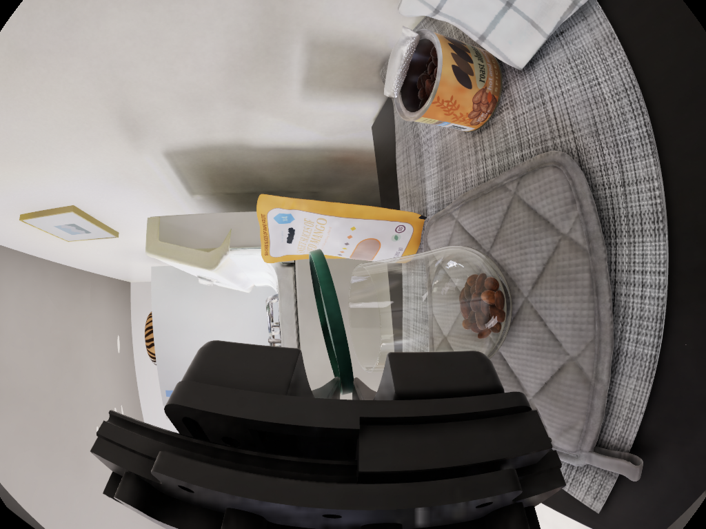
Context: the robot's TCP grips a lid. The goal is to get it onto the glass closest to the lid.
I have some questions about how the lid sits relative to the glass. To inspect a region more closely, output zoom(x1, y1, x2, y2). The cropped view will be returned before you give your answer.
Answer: zoom(240, 200, 450, 410)
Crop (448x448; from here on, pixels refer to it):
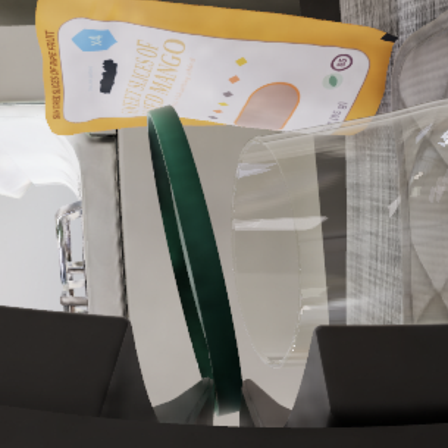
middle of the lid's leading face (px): (200, 258)
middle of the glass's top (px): (258, 252)
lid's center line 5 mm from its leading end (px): (183, 262)
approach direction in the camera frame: [0.96, -0.04, 0.26]
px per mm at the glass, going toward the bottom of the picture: 3.3

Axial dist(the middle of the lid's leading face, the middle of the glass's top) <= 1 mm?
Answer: no
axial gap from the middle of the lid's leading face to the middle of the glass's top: 0.0186 m
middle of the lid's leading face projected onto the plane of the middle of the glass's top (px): (262, 253)

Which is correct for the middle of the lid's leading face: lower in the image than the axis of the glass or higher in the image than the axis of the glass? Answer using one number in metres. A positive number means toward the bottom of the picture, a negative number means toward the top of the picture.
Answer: 0.0002

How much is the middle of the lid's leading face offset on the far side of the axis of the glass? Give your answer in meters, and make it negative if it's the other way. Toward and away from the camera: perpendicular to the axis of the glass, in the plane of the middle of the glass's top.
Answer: -0.0039

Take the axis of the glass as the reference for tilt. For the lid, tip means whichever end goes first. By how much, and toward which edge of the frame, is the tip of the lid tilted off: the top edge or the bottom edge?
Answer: 8° toward the top edge

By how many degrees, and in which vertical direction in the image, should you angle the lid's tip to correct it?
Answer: 8° down

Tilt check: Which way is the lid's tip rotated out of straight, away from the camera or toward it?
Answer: The tip is rotated 6° toward the camera.

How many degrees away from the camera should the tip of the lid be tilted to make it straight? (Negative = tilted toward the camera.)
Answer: 6°
